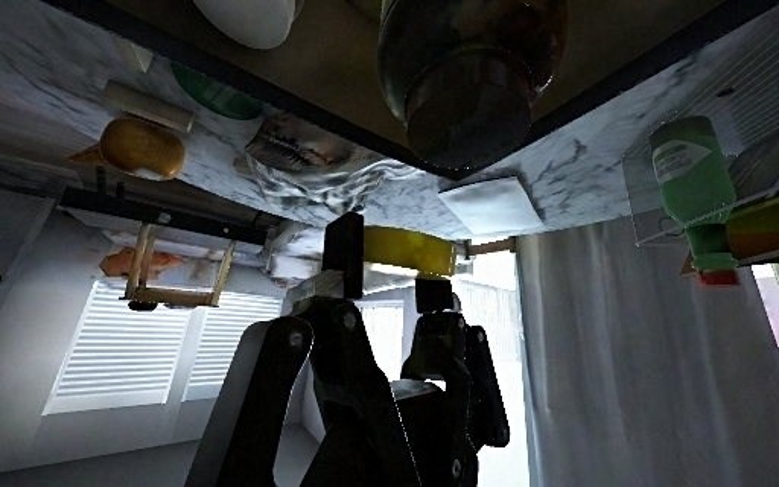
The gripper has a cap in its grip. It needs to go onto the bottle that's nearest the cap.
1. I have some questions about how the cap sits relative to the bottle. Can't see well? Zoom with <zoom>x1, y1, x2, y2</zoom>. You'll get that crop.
<zoom>240, 0, 600, 360</zoom>
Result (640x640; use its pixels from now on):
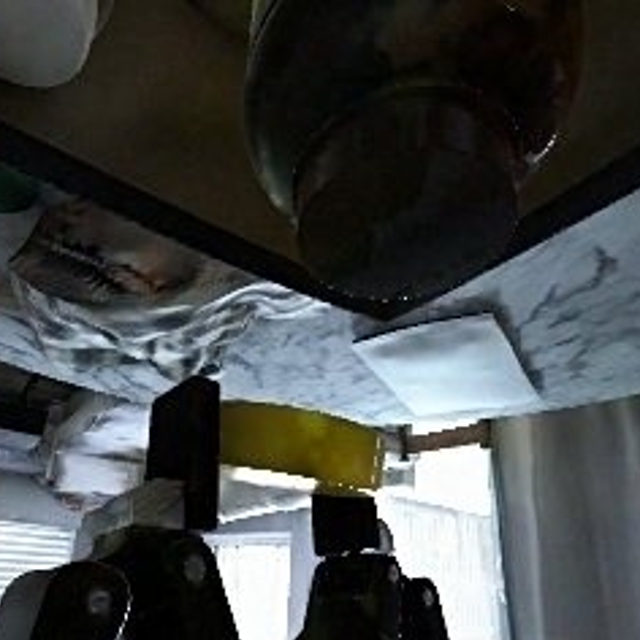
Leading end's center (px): (284, 429)
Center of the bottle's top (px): (400, 242)
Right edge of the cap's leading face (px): (386, 443)
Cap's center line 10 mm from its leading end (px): (278, 463)
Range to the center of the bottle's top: 12.2 cm
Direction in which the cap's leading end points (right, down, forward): [0.17, -0.97, 0.19]
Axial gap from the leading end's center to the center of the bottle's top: 39 mm
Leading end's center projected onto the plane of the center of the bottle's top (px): (290, 310)
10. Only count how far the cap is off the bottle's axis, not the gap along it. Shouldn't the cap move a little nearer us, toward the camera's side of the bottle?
Yes
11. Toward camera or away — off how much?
29 mm away from the camera.
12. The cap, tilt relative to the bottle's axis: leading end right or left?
Right
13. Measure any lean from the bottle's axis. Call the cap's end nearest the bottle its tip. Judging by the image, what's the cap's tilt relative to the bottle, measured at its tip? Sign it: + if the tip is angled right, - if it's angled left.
7°
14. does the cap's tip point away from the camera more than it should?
no
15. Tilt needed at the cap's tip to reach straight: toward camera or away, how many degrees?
Away, 5°
